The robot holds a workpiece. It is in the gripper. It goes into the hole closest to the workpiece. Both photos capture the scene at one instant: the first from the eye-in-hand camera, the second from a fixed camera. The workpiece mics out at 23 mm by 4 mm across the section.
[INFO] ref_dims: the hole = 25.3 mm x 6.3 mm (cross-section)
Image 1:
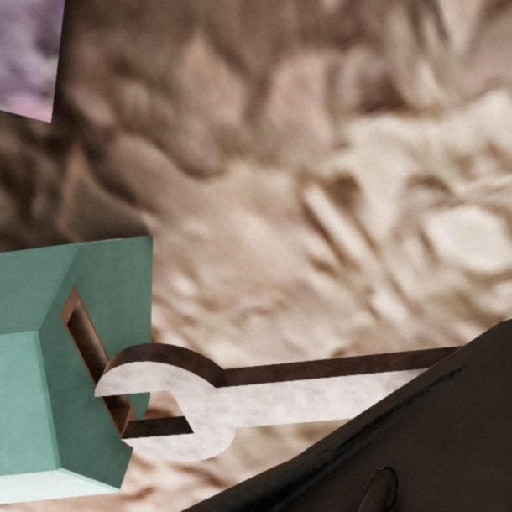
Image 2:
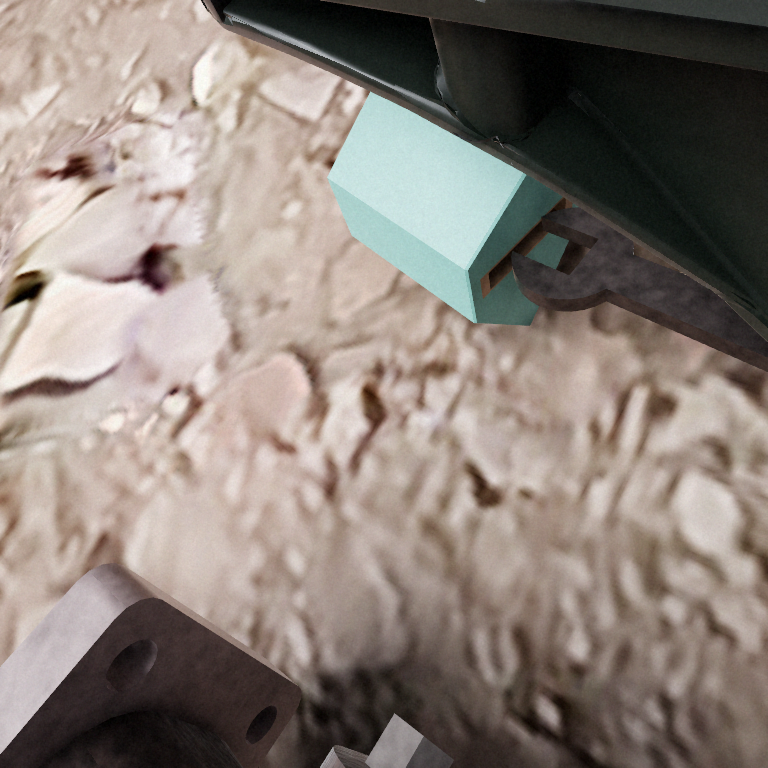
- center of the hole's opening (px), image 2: [528, 242]
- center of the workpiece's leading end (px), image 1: [112, 409]
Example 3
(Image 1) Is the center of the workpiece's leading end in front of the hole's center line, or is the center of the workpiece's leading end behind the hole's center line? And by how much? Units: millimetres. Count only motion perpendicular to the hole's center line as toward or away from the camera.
in front, 3 mm
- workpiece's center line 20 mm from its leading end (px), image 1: [224, 399]
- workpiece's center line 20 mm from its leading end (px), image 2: [615, 276]
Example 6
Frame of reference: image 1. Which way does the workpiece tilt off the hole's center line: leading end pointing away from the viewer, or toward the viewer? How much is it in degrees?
away, 8 degrees
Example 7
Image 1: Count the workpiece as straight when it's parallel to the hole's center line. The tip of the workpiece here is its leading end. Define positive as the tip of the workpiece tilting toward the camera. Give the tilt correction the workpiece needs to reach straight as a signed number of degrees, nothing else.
8
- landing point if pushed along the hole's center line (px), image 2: [517, 233]
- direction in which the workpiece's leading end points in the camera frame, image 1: [-0.96, 0.13, 0.24]
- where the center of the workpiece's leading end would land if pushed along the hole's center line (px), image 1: [96, 411]
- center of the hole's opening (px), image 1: [100, 368]
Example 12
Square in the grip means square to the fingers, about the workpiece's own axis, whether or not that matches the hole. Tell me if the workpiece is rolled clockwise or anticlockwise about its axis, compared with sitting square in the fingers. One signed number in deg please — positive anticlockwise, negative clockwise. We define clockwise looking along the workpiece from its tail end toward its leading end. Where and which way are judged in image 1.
-1
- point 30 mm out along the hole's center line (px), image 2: [647, 315]
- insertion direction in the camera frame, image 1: [-0.99, 0.13, 0.10]
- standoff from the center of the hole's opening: 3 mm
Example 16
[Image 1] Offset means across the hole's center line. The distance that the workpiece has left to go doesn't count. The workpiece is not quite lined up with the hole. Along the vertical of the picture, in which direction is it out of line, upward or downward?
Downward
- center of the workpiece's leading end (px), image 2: [527, 240]
